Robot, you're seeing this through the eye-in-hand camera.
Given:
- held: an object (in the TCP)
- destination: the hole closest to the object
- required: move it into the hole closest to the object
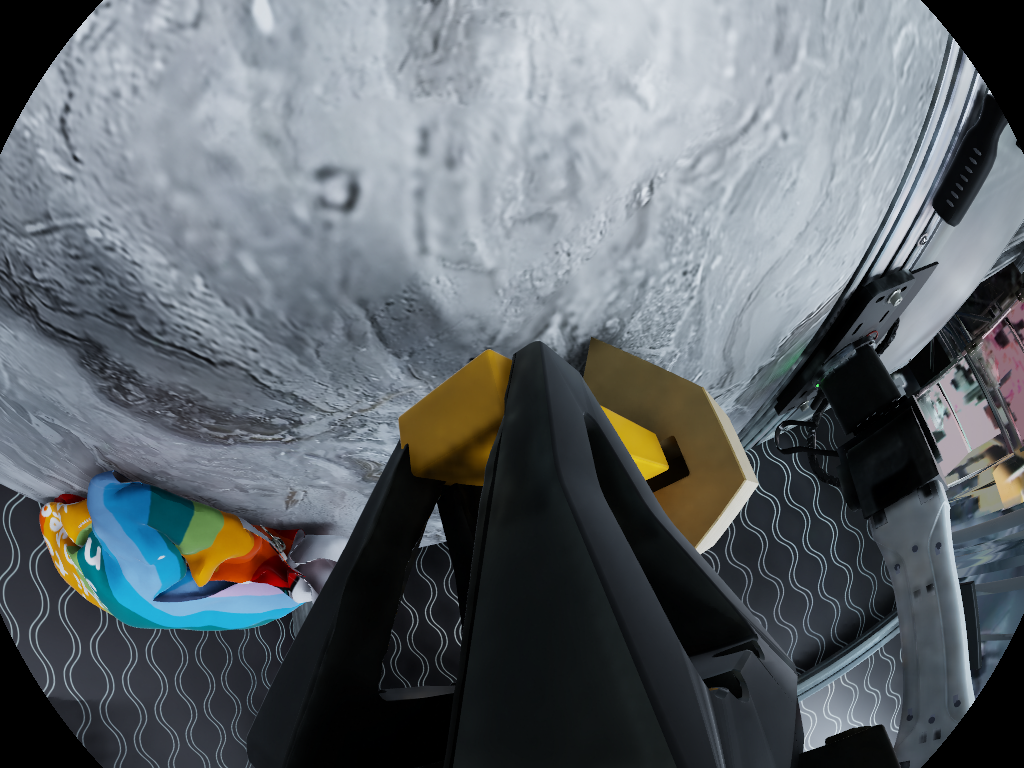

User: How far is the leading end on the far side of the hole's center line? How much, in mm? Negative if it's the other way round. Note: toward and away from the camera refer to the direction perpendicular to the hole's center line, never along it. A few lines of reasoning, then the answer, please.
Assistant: Leading end at [629, 467], hole at [647, 471]
Gap along the axis ≈ 1.5 mm
Pushed straight in, it lands at [631, 467]
Its miss has a component of 16.2 px farther from the camera
Scale that way ≈ 2.51 px/mm
Offset = 16.2 / 2.51 = 6.5 mm
Final answer: 6.5
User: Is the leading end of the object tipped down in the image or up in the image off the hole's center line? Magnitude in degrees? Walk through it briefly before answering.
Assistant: Leading end at [629, 467]
50 mm back along its center line: [556, 449]
If it were straight, that would be at [553, 452]
The difference has a component of 3.7 px up in the image
At about 3.9 px/mm, that's 3.7 / 3.9 = 0.9 mm
Its back end leans asin(0.9 / 50) = 1° that way, so its leading end points down in the image
Final answer: 1° down
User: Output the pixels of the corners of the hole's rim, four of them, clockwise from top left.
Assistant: [607, 468], [673, 434], [690, 474], [620, 507]
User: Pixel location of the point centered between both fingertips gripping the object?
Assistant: [486, 408]
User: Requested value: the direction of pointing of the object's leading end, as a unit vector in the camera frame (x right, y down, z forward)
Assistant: [0.63, 0.27, 0.73]
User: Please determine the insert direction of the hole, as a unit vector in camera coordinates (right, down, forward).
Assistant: [0.64, 0.25, 0.72]
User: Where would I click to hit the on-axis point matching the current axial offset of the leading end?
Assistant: [645, 471]
